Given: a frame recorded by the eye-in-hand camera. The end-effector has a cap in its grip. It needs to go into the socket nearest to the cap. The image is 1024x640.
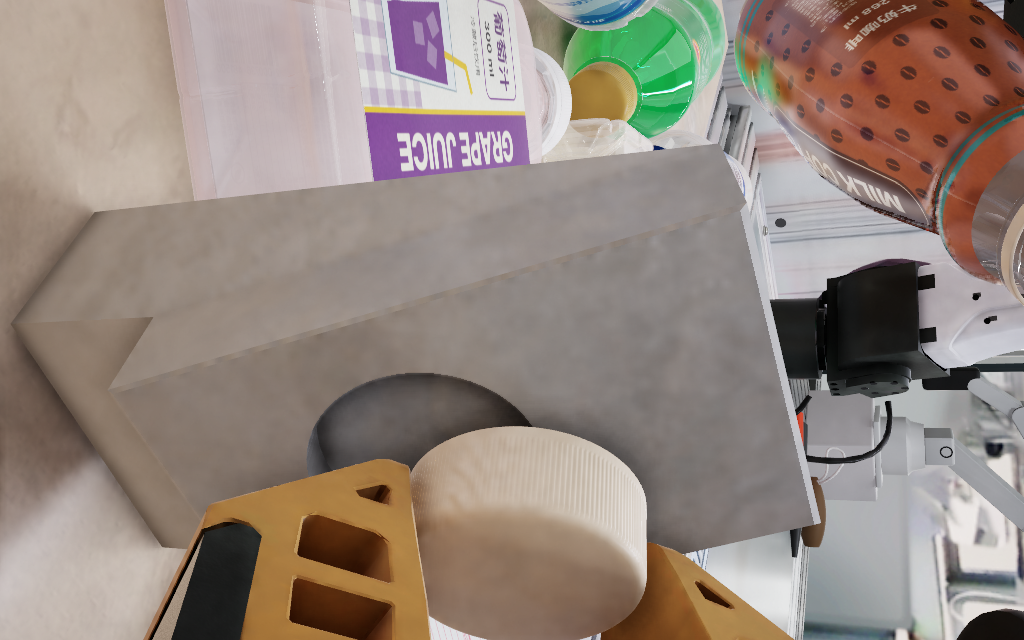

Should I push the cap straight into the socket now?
Not yet. Swing the cap's back end 3.0° right and 10.5° to the near side, pivoting on its leading end. Shift the cap 15 mm left and 2 mm to the near side. Then push it straight in.
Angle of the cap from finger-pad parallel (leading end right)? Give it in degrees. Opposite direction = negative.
2.9
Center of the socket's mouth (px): (426, 470)
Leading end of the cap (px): (525, 504)
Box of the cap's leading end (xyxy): [406, 425, 645, 571]
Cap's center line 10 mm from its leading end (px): (520, 562)
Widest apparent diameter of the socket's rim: 240 px
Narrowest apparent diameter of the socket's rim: 181 px
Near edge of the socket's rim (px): (429, 373)
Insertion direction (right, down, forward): [0.01, -0.54, 0.84]
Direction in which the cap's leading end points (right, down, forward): [0.08, -0.68, 0.73]
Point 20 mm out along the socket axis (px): (413, 569)
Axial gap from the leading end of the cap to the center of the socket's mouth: 5 mm
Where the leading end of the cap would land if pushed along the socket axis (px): (525, 484)
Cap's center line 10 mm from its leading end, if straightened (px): (525, 554)
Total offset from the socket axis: 15 mm
